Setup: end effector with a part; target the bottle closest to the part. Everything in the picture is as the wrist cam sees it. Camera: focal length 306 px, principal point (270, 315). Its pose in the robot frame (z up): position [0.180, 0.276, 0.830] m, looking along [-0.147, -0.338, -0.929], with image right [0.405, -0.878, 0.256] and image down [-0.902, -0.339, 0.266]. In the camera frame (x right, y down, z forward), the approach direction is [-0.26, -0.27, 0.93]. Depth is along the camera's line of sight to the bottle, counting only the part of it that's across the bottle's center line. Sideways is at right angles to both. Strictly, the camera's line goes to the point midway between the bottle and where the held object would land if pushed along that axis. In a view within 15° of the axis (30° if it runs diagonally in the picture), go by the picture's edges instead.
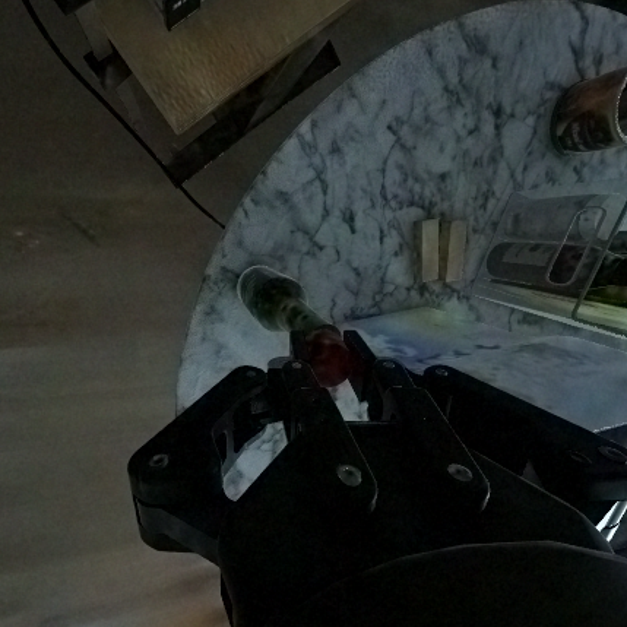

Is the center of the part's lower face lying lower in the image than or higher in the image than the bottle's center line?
lower
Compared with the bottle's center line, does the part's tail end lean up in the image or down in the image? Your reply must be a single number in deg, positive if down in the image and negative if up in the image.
12
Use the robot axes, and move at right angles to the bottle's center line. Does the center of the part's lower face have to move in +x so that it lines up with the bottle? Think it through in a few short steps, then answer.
Move down in the image ≈ -5.0 mm, along [-0.95, 0.30, 0.00]
Move away from the camera ≈ 5.0 mm, along [-0.30, -0.95, 0.00]
x: -5.0 × -0.95 + 5.0 × -0.3 = 3.2 mm
Final answer: yes
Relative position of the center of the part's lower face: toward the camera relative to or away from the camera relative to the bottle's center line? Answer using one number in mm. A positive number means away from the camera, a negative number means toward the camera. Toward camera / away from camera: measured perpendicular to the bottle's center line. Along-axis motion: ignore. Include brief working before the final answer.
Leading end at (321, 350), bottle at (325, 341)
Gap along the axis ≈ 11.1 mm
Pushed straight on, it lands at (314, 343)
Its miss has a component of 7.4 px toward the camera
Scale that way ≈ 1.48 px/mm
Offset = 7.4 / 1.48 = 5.0 mm
Final answer: -5.0
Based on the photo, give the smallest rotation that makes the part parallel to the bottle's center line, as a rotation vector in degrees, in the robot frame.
[11, 9, 0]
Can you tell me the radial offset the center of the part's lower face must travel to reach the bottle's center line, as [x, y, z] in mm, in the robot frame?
[3.3, -6.2, 0.0]
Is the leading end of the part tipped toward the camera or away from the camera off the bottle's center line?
away
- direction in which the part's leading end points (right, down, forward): [-0.02, -0.34, 0.94]
